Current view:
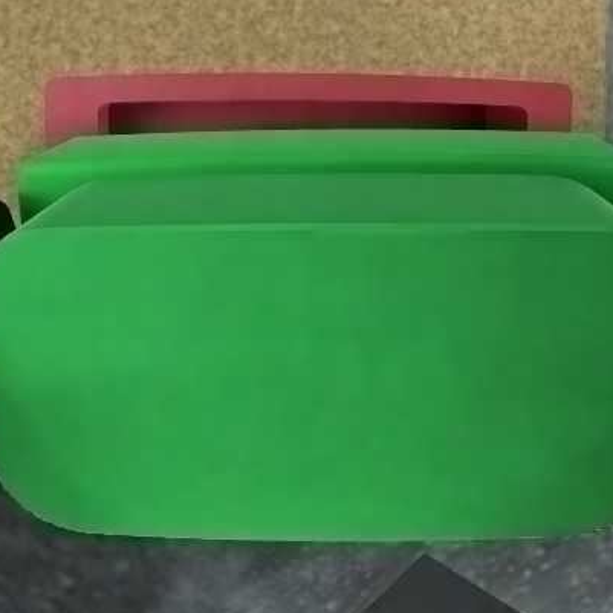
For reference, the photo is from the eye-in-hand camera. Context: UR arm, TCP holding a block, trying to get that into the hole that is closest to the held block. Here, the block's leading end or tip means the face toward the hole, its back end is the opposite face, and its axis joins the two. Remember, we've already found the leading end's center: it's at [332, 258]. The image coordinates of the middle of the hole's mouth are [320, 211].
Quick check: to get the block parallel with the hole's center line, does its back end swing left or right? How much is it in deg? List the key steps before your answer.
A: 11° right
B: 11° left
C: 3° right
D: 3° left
Leading end at [332, 258]
30 mm back along its center line: [329, 357]
If it were straight, that would be at [395, 333]
The difference has a component of 64.4 px left
At about 11.23 px/mm, that's 64.4 / 11.23 = 5.7 mm
Its back end leans asin(5.7 / 30) = 11° that way, so its leading end points right
=> A
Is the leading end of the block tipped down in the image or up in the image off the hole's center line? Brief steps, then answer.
Leading end at [332, 258]
30 mm back along its center line: [329, 357]
If it were straight, that would be at [395, 333]
The difference has a component of 22.9 px down in the image
At about 10.89 px/mm, that's 22.9 / 10.89 = 2.1 mm
Its back end leans asin(2.1 / 30) = 4° that way, so its leading end points up in the image
=> Up
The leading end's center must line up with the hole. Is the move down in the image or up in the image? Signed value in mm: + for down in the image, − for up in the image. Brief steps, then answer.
Leading end at [332, 258], hole at [320, 211]
Gap along the axis ≈ 23.2 mm
Pushed straight in, it lands at [303, 225]
Its miss has a component of 13.0 px down in the image
Scale that way ≈ 6.6 px/mm
Offset = 13.0 / 6.6 = 2.0 mm
=> -2.0
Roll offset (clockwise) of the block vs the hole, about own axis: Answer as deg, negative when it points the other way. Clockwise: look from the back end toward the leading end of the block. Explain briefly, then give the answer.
Across its leading end, its midline runs from [79, 261] to [586, 259]
Matched to the hole, that would run from [79, 253] to [585, 267]
So it's rolled about 2° counterclockwise
=> -2
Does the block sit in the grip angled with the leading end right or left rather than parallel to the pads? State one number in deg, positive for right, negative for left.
1
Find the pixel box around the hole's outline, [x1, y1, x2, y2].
[97, 102, 528, 325]
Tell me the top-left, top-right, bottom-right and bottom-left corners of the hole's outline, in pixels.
[97, 102], [528, 106], [515, 311], [106, 325]
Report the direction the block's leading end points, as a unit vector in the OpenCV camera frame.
[0.05, -0.34, 0.94]
